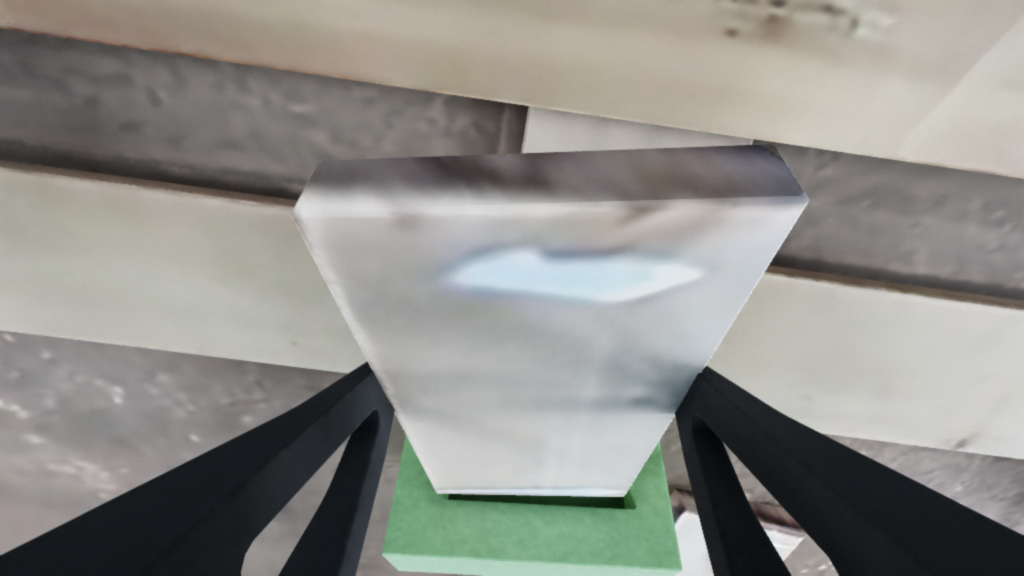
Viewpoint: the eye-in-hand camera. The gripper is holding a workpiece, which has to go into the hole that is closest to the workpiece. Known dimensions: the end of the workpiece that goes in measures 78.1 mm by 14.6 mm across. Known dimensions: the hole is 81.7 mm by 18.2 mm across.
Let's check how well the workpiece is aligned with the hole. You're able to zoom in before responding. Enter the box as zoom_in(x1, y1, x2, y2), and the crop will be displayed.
zoom_in(230, 80, 720, 570)
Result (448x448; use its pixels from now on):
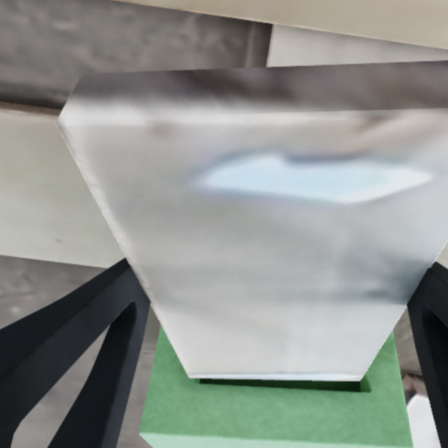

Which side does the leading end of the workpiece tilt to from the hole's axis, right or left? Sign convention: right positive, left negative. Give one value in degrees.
3

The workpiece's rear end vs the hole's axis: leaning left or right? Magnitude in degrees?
left, 3°

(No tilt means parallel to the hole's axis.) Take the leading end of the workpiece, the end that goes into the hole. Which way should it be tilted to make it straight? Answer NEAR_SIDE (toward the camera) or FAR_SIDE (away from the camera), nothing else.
NEAR_SIDE

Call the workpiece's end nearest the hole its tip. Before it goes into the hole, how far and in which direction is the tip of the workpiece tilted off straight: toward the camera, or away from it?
2° away from the camera

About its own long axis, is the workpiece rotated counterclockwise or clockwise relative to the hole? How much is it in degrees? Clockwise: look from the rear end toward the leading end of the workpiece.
counterclockwise, 1°
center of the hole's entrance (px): (283, 367)
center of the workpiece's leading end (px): (273, 363)
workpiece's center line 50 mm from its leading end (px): (272, 322)
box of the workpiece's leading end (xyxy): [188, 346, 359, 382]
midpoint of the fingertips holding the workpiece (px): (276, 267)
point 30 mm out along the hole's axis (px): (288, 344)
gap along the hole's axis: 5 mm
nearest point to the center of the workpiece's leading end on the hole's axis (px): (284, 364)
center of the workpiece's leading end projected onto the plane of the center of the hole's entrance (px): (272, 367)
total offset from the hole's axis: 5 mm
